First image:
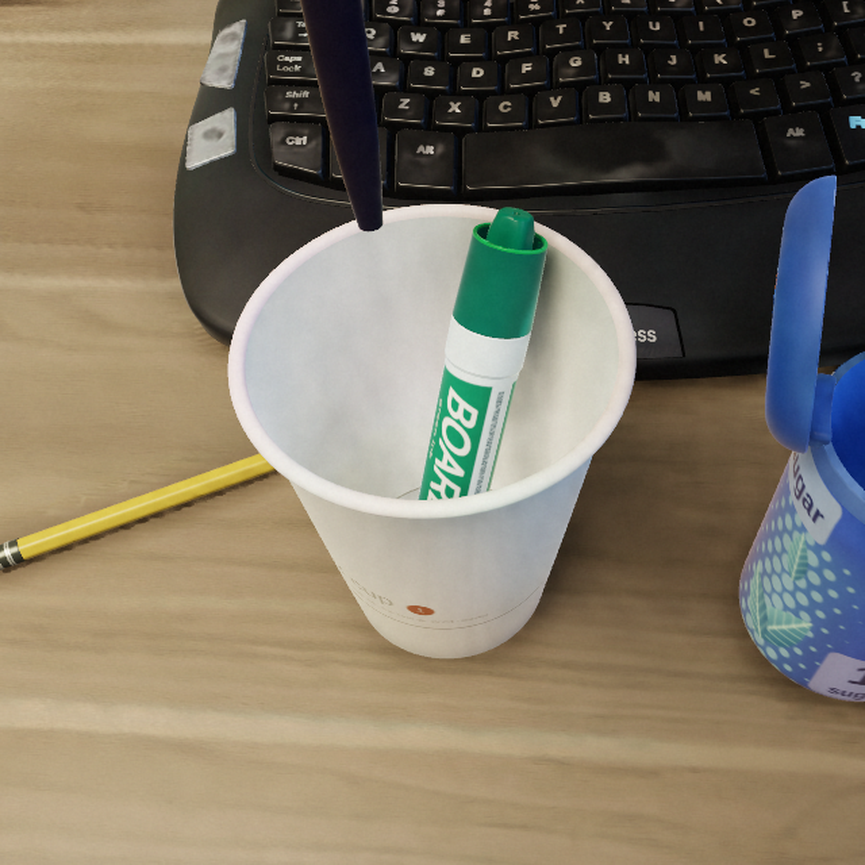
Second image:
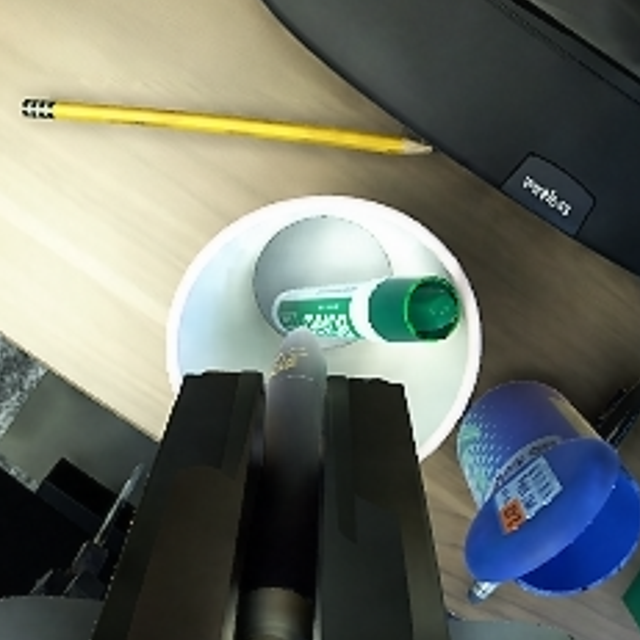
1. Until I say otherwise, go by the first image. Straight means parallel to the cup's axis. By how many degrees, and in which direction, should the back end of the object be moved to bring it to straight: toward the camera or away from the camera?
6°, toward the camera
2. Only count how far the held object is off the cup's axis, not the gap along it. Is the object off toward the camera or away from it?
away
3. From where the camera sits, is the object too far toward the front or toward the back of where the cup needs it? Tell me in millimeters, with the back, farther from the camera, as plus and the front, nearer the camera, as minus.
+8.9 mm
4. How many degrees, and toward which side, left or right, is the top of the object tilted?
2 degrees, left
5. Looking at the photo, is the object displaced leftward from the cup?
Yes
